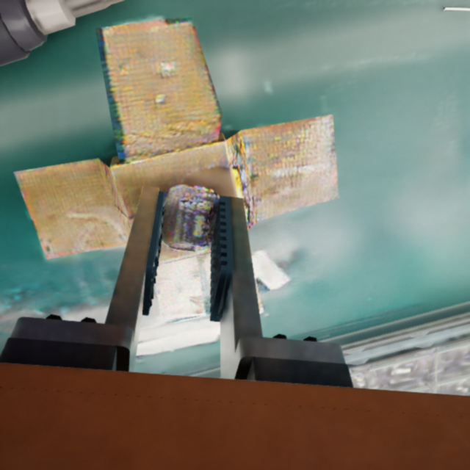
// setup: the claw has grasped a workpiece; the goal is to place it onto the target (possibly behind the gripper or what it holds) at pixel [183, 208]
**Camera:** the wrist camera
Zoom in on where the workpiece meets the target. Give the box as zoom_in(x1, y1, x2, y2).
zoom_in(50, 80, 340, 370)
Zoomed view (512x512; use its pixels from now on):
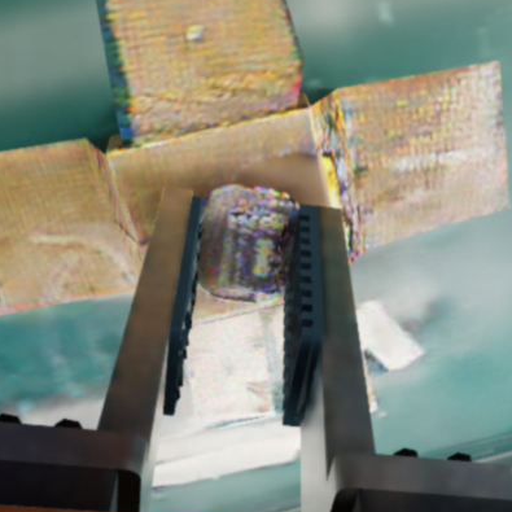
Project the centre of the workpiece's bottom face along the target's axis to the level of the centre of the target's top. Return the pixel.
(245, 225)
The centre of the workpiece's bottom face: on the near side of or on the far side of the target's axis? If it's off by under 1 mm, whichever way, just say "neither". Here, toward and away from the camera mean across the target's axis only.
neither
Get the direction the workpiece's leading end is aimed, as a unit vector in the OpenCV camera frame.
[-0.06, -0.53, 0.84]
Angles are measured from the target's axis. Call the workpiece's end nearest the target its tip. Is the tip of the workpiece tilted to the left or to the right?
The tip is tilted to the right.
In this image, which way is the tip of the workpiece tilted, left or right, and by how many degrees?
Right, 5 degrees
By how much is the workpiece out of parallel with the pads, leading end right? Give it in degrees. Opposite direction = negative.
0
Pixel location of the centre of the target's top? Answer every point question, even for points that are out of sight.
(234, 227)
